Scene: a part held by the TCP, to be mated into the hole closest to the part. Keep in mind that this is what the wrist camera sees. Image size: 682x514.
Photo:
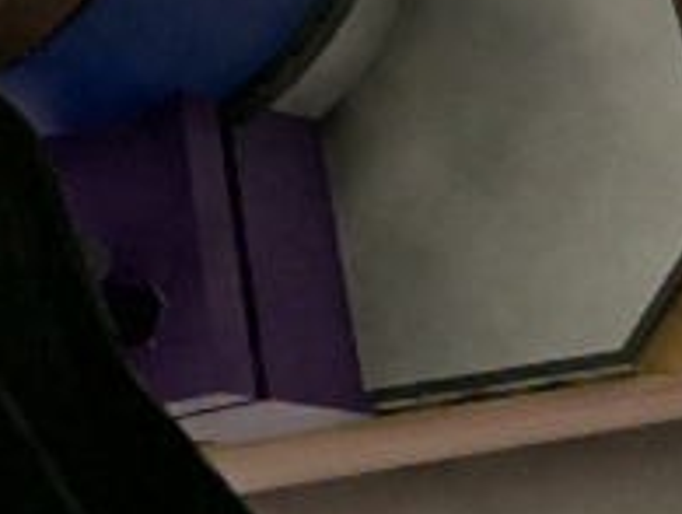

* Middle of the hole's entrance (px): (125, 310)
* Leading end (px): (100, 263)
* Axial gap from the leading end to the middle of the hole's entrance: 2.7 mm
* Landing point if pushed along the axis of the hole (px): (115, 267)
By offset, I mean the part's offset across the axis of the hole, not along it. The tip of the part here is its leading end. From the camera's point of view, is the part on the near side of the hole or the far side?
The far side.
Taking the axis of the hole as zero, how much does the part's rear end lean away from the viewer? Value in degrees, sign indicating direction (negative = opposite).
0
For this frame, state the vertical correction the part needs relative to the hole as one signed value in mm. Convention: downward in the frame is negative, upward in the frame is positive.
-4.0 mm
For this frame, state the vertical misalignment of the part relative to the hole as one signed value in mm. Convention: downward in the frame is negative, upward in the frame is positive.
+4.0 mm
